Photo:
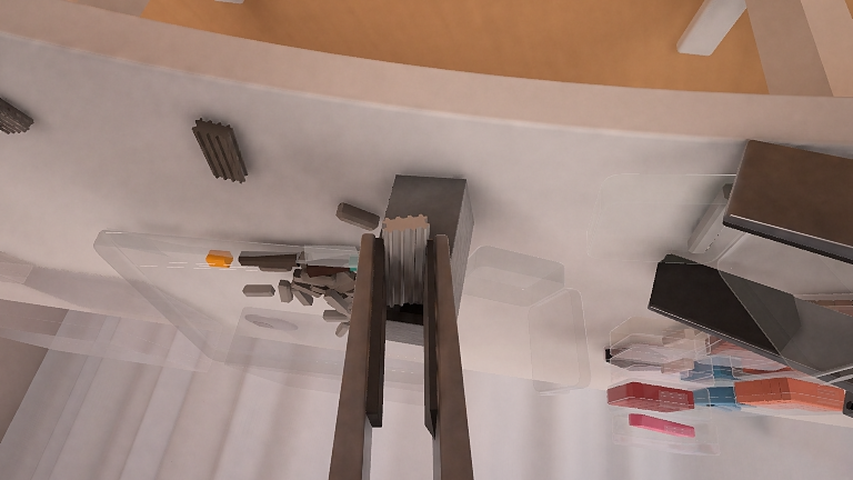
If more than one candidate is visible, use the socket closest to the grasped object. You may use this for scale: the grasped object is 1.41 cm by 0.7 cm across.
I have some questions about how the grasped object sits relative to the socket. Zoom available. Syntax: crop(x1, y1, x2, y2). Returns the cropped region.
crop(310, 170, 470, 330)
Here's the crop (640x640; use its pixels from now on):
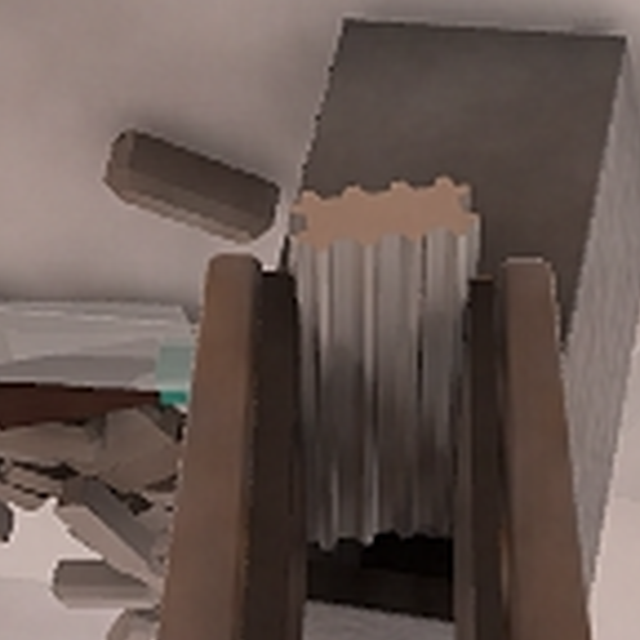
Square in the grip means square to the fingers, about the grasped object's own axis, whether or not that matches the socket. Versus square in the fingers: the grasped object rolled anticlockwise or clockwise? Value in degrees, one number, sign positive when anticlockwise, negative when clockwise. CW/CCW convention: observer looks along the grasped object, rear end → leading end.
11
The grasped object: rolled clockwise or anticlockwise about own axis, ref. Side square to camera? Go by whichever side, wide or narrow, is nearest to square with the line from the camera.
anticlockwise
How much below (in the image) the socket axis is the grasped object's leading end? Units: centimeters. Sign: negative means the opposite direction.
0.0
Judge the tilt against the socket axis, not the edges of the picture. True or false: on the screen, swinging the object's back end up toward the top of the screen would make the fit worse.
True
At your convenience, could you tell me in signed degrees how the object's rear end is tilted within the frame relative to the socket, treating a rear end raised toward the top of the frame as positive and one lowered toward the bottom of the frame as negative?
+20°
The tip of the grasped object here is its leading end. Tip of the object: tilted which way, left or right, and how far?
12° to the left
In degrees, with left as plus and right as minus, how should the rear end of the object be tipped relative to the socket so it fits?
+12°
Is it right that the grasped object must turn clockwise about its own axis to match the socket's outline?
yes
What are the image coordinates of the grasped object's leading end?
[379, 511]
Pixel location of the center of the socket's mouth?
[389, 517]
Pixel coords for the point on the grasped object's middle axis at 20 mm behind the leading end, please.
[381, 358]
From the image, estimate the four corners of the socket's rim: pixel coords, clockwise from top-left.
[314, 455], [489, 478], [468, 582], [289, 556]
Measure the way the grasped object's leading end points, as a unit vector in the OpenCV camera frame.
[-0.04, 0.72, 0.69]
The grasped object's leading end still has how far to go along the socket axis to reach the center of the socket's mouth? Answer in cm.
0.3 cm
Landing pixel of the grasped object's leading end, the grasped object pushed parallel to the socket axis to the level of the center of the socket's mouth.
[387, 522]
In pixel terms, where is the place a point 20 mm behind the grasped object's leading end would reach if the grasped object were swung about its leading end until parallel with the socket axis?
[323, 430]
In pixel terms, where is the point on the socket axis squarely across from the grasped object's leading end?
[381, 506]
